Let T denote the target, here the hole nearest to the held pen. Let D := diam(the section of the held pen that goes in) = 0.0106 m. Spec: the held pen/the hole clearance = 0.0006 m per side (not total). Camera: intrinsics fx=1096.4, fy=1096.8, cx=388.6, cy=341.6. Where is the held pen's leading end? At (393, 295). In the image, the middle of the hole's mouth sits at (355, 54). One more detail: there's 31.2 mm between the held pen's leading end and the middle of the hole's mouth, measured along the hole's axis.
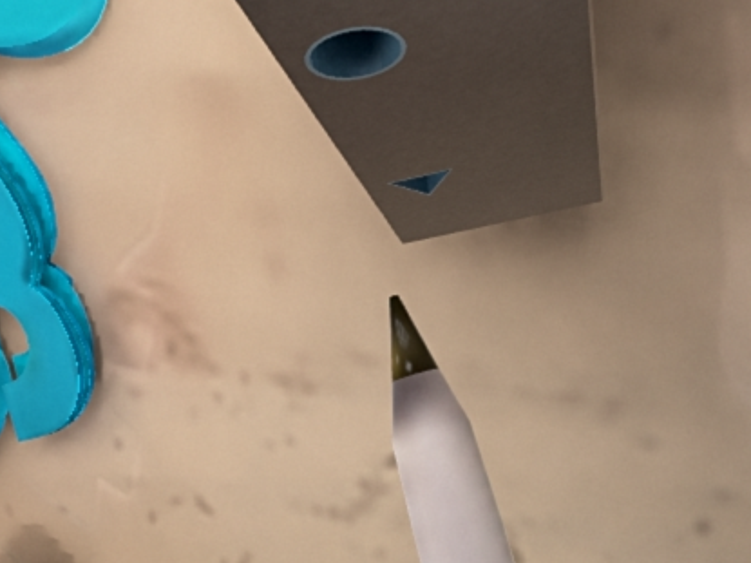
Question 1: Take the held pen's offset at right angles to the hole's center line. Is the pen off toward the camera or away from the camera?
away from the camera
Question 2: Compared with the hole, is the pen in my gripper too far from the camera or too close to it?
It's too far from the camera.
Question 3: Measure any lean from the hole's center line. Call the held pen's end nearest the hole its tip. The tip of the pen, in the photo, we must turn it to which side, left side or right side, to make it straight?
right
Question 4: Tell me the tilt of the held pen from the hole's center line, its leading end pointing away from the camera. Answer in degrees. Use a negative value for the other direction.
-9
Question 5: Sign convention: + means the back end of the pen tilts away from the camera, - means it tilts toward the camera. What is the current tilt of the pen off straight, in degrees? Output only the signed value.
+9
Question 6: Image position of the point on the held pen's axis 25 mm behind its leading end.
(450, 499)
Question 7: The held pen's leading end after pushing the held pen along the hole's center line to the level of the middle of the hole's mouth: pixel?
(356, 60)
